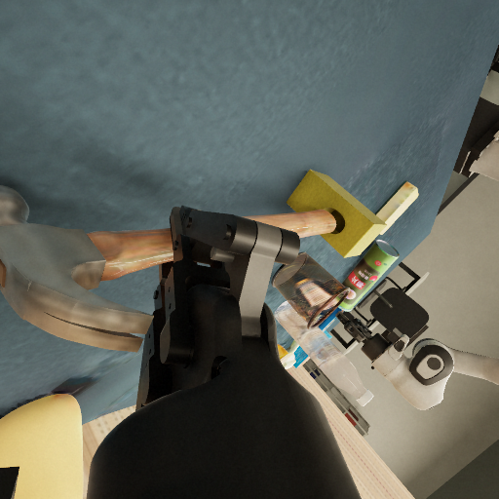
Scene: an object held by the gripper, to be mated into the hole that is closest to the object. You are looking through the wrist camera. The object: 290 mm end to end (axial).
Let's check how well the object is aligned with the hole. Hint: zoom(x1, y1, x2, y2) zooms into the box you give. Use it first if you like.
zoom(240, 160, 350, 270)
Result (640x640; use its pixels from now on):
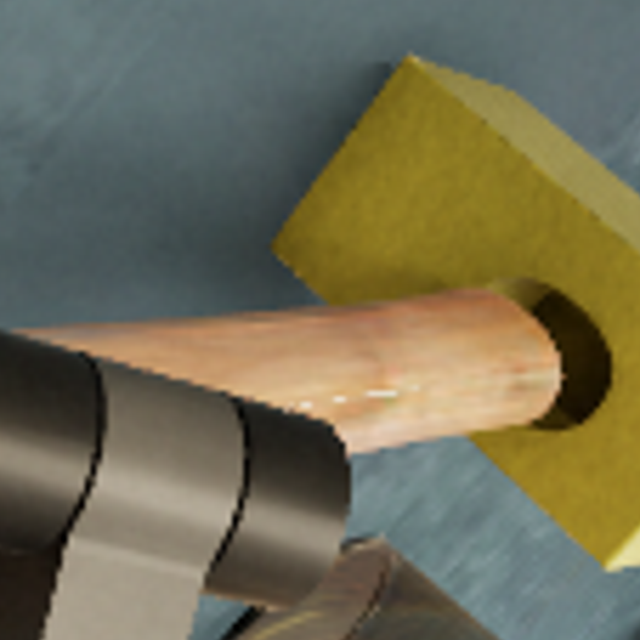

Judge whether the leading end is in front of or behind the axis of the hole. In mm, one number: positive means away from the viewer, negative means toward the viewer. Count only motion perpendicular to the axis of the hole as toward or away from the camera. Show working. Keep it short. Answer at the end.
Leading end at (495, 354), hole at (532, 353)
Gap along the axis ≈ 7.1 mm
Pushed straight in, it lands at (511, 355)
Its miss has a component of 21.0 px away from the viewer
Scale that way ≈ 5.0 px/mm
Offset = 21.0 / 5.0 = 4.2 mm
So: 4.2

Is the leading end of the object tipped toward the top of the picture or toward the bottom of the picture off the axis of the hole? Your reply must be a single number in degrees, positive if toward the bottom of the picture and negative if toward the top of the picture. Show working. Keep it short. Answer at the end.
Leading end at (495, 354)
50 mm back along its center line: (364, 375)
If it were straight, that would be at (369, 346)
The difference has a component of 29.4 px toward the bottom of the picture
At about 6.07 px/mm, that's 29.4 / 6.07 = 4.8 mm
Its back end leans asin(4.8 / 50) = 6° that way, so its leading end points toward the top of the picture
So: -6

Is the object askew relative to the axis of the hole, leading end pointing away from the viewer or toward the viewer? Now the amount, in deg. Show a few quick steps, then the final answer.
Leading end at (495, 354)
50 mm back along its center line: (364, 375)
If it were straight, that would be at (369, 346)
The difference has a component of 3.6 px away from the viewer
At about 5.41 px/mm, that's 3.6 / 5.41 = 0.7 mm
Its back end leans asin(0.7 / 50) = 1° that way, so its leading end points toward the viewer
So: Toward, 1°
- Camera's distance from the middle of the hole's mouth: 36.3 cm
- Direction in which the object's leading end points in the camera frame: [0.62, -0.14, 0.77]
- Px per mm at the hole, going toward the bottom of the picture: 5.3
